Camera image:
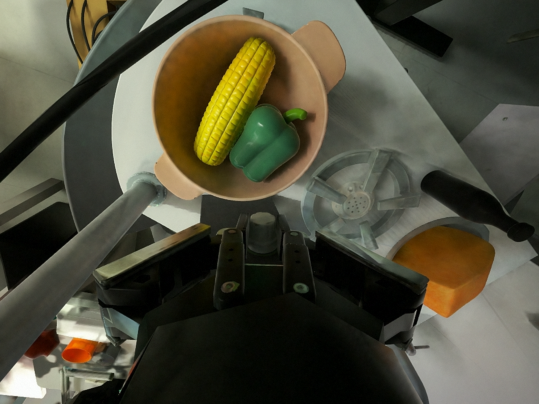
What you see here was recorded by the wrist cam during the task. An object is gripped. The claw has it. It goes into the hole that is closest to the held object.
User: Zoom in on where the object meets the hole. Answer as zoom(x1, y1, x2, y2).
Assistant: zoom(220, 190, 320, 290)
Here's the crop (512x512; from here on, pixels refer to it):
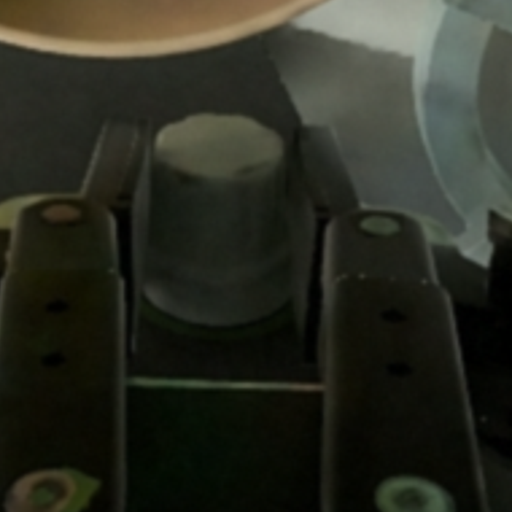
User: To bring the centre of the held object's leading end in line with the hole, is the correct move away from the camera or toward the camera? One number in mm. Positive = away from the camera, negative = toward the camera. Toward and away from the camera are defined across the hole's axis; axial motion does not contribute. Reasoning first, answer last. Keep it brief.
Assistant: Leading end at (217, 275), hole at (216, 269)
Gap along the axis ≈ 2.4 mm
Pushed straight in, it lands at (216, 287)
Its miss has a component of 18.6 px toward the camera
Scale that way ≈ 4.03 px/mm
Offset = 18.6 / 4.03 = 4.6 mm
=> +4.6
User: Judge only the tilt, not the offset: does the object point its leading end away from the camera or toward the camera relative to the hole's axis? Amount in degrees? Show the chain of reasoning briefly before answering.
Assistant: If it were straight, the object would be seen about 51° from end-on
It's seen about 52° from end-on
Its tail end leans 52 - 51 = 1° away from the camera, so its leading end points toward the camera
=> toward, 1°
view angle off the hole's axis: 51°
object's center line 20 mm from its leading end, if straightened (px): (225, 168)
